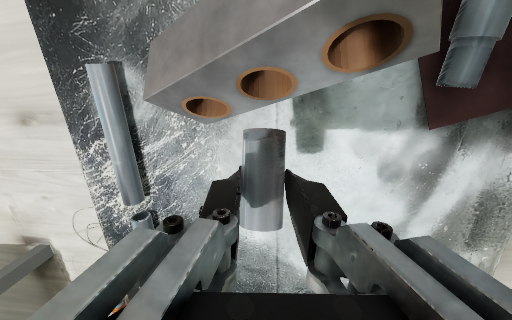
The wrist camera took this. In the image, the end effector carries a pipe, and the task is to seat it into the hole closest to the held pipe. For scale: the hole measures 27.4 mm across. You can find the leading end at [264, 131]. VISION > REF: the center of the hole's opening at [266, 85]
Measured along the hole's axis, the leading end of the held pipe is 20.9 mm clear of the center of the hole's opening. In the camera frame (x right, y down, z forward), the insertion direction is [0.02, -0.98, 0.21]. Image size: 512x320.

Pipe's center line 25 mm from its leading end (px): [262, 175]
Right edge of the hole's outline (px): [292, 85]
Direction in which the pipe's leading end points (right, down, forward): [0.04, -1.00, 0.02]
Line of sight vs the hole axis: 59°
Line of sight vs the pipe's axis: 81°
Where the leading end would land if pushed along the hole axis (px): [265, 98]
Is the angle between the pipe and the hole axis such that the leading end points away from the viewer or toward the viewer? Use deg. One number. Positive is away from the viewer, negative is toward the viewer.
-11
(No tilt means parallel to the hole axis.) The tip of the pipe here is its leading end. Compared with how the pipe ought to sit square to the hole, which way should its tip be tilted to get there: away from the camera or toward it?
Away from the camera
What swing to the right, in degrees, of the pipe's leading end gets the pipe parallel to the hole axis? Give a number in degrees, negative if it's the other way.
-1
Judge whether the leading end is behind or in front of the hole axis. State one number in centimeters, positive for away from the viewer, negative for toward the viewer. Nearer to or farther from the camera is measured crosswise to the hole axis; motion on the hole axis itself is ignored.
1.36
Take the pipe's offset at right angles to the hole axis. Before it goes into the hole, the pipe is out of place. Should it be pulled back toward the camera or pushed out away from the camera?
Pulled back
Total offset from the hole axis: 1.36 cm
